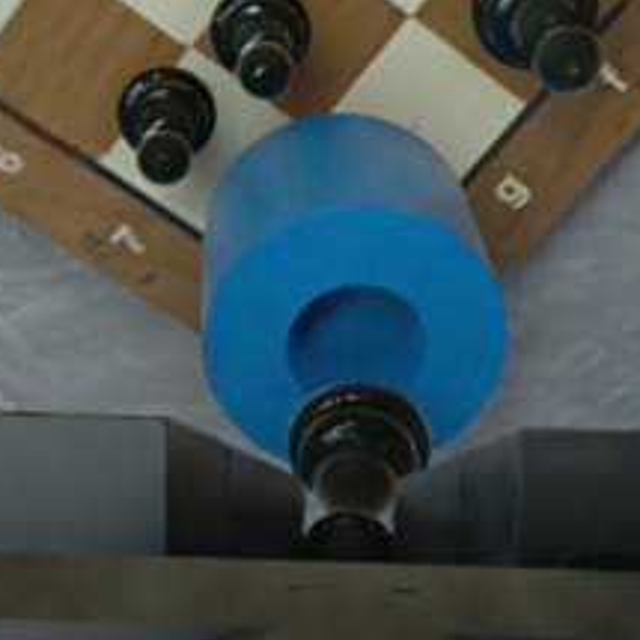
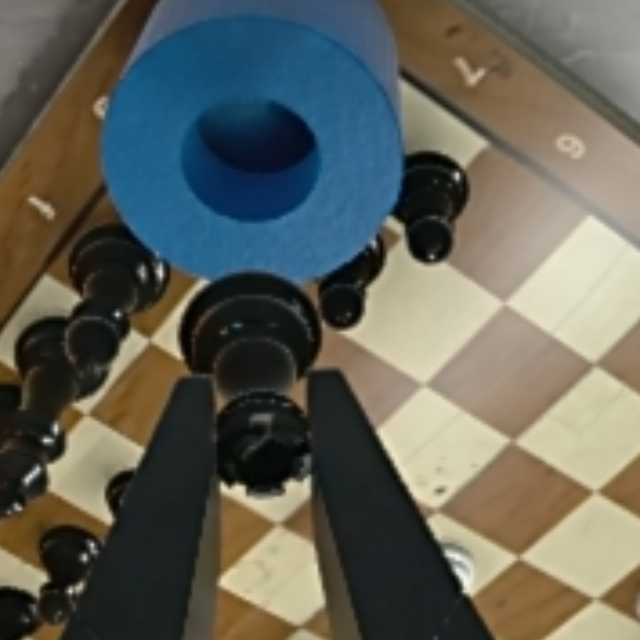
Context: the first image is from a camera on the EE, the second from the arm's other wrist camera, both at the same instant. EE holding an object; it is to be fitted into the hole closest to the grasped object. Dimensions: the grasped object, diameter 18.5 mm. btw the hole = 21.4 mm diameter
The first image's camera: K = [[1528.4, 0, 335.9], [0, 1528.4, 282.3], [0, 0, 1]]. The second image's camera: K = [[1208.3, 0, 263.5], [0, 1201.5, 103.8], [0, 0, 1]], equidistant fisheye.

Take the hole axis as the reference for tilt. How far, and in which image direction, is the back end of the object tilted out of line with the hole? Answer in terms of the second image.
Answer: 8° to the right

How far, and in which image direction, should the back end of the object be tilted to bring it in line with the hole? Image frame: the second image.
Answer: 8° to the left

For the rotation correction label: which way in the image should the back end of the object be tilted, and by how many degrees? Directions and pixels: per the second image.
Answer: Left, 8°

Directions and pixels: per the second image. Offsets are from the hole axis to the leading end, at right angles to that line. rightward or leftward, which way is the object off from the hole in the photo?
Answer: rightward

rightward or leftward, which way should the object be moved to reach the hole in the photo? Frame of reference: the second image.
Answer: leftward

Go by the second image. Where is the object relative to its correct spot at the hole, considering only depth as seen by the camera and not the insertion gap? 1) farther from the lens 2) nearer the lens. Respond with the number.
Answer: 1

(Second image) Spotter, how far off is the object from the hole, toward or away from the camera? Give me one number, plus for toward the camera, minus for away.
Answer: -6 mm

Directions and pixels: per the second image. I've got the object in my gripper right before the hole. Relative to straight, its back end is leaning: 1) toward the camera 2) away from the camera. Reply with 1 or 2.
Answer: 1

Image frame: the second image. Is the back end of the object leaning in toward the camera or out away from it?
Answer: toward

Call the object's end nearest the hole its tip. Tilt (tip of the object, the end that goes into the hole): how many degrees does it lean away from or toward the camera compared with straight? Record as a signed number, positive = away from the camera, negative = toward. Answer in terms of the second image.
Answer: 4°
